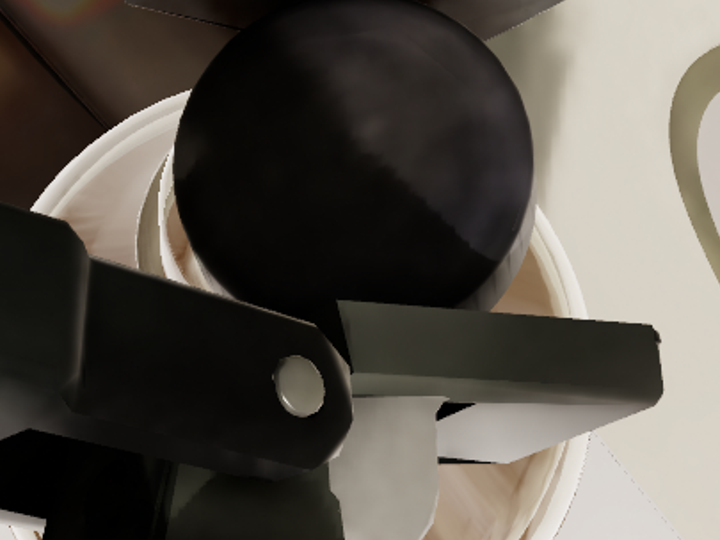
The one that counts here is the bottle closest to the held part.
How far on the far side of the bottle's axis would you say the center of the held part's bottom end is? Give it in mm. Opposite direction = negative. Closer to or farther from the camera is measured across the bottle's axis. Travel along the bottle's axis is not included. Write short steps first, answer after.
Leading end at [360, 197], bottle at [296, 200]
Gap along the axis ≈ 5.8 mm
Pushed straight on, it lands at [357, 217]
Its miss has a component of 10.9 px closer to the camera
Scale that way ≈ 10.79 px/mm
Offset = 10.9 / 10.79 = 1.0 mm
Answer: -1.0
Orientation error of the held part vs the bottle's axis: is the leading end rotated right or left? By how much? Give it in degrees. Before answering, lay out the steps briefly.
Leading end at [360, 197]
10 mm back along its center line: [352, 163]
If it were straight, that would be at [365, 159]
The difference has a component of 12.4 px left
At about 12.17 px/mm, that's 12.4 / 12.17 = 1.0 mm
Its back end leans asin(1.0 / 10) = 6° that way, so its leading end points right
Answer: right, 6°
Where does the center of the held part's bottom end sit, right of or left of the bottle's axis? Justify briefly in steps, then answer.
Leading end at [360, 197], bottle at [296, 200]
Gap along the axis ≈ 5.8 mm
Pushed straight on, it lands at [357, 217]
Its miss has a component of 62.3 px right
Scale that way ≈ 11.33 px/mm
Offset = 62.3 / 11.33 = 5.5 mm
Answer: right
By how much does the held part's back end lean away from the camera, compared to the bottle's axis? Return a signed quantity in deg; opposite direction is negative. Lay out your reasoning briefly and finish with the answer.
Leading end at [360, 197]
10 mm back along its center line: [352, 163]
If it were straight, that would be at [365, 159]
The difference has a component of 5.4 px closer to the camera
At about 11.52 px/mm, that's 5.4 / 11.52 = 0.5 mm
Its back end leans asin(0.5 / 10) = 3° that way, so its leading end points farther from the camera
Answer: -3
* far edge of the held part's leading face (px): [375, 30]
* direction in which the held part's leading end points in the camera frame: [0.07, 0.21, 0.97]
